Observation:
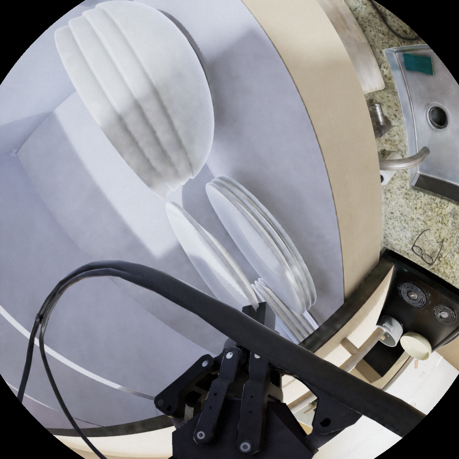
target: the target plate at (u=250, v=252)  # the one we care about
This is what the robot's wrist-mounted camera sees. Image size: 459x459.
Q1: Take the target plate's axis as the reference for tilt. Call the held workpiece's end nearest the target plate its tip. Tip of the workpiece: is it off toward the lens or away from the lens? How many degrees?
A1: Away from the lens, 14.0°

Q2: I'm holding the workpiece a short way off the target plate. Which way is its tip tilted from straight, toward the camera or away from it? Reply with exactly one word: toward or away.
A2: away
